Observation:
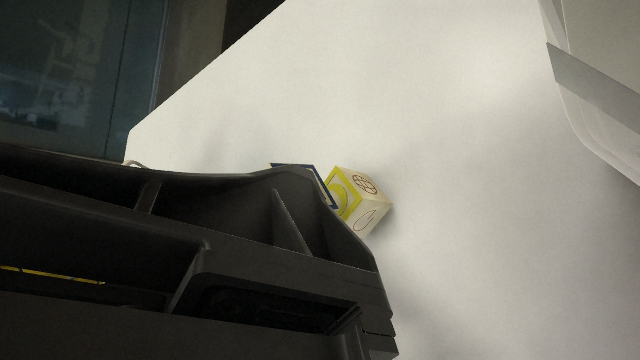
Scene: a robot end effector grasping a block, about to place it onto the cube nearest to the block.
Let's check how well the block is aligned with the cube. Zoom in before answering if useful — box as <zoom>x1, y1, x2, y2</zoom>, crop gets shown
<zoom>260, 130, 400, 270</zoom>
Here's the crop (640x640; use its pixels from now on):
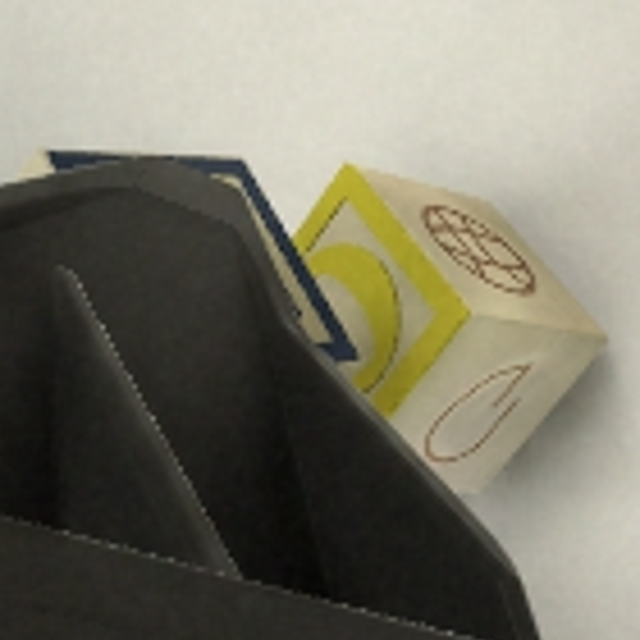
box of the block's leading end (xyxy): [114, 153, 370, 506]
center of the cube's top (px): (338, 320)

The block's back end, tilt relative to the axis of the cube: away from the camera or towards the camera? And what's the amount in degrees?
towards, 5 deg

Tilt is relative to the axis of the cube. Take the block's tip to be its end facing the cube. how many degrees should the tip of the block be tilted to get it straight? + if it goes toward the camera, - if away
+5°
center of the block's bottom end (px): (231, 331)
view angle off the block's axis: 45 deg
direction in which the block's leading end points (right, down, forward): [0.68, -0.01, 0.73]
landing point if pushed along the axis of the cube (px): (345, 348)

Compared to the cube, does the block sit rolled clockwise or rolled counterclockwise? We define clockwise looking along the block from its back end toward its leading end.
clockwise

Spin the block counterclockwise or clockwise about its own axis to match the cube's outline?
counterclockwise

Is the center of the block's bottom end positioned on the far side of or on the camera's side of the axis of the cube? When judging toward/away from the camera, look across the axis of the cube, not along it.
camera's side

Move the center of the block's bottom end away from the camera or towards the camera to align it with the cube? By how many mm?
away, 2 mm
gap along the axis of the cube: 19 mm

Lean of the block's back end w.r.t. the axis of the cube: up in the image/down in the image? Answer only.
down
